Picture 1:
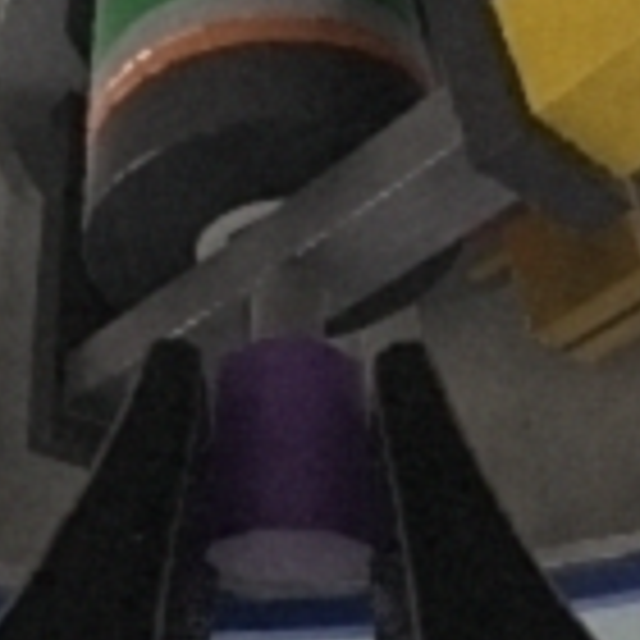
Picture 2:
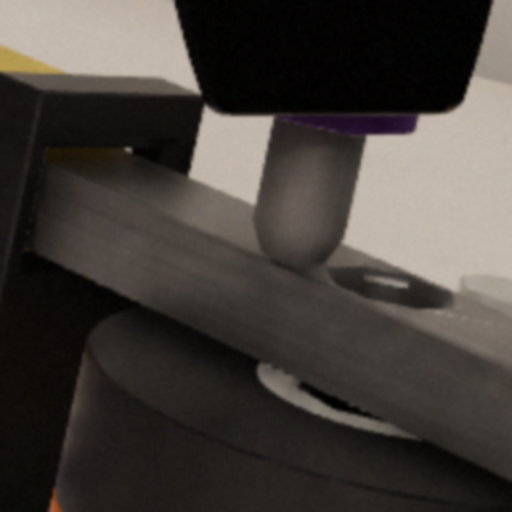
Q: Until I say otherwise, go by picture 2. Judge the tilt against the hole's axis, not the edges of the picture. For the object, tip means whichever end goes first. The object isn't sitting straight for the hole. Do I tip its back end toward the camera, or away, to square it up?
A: Away

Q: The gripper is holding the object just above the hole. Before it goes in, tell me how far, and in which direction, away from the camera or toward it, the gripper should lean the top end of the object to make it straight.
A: 5 degrees, away from the camera

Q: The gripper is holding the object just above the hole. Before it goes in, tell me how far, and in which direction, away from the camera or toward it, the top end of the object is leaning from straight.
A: 5 degrees, toward the camera

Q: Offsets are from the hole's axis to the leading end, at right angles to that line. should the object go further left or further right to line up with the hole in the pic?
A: further right

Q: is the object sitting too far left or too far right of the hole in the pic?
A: too far left
